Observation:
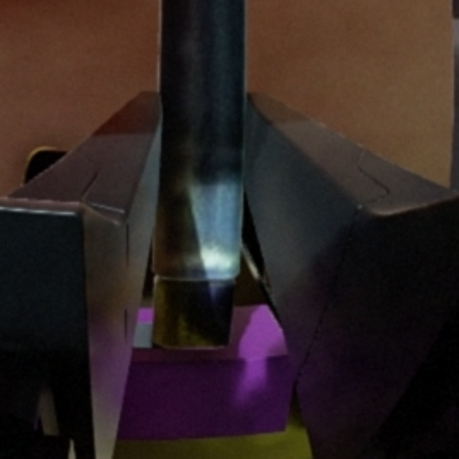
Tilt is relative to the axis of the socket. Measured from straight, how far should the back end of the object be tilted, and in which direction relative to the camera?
3°, toward the camera
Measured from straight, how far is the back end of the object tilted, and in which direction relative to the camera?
3°, away from the camera
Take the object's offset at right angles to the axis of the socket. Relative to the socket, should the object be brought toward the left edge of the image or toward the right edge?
It should be brought toward the left edge.
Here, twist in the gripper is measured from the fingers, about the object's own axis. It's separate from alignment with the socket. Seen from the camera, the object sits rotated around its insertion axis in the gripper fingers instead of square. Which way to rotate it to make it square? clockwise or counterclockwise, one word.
counterclockwise
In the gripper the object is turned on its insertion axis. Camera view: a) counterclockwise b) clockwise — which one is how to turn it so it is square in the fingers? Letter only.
a
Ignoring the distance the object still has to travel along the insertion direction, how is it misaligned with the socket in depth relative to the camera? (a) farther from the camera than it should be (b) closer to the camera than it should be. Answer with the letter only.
b
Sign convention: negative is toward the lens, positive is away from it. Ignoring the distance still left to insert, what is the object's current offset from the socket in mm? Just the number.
-9.9
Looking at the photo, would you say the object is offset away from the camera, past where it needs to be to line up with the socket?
No
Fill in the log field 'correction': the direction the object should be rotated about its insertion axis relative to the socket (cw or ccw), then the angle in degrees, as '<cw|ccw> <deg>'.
ccw 7
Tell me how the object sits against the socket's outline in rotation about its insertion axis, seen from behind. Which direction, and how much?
Clockwise, 7 degrees
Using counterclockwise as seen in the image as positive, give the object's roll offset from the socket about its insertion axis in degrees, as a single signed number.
-7
